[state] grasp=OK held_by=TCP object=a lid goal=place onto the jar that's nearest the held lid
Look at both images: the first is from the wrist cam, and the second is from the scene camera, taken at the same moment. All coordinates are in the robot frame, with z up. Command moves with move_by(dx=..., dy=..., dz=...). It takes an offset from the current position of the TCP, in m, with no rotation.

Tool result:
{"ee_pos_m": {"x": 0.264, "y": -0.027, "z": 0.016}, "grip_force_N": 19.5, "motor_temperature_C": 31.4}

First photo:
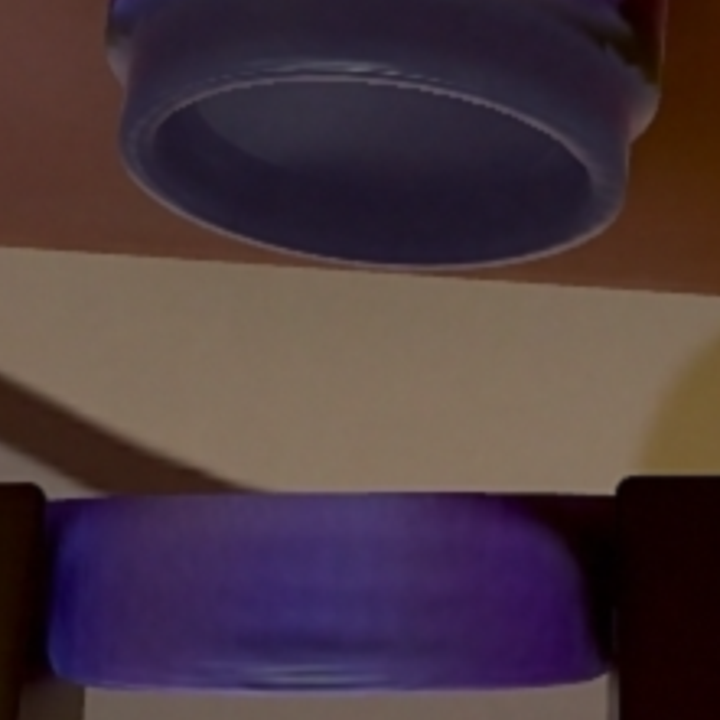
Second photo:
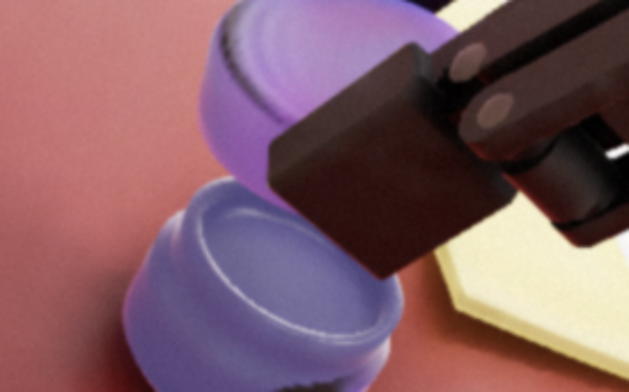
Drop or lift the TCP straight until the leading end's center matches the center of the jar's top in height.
move_by(dx=0.000, dy=0.000, dz=-0.019)

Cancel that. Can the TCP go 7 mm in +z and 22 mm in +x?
move_by(dx=0.022, dy=0.000, dz=0.007)
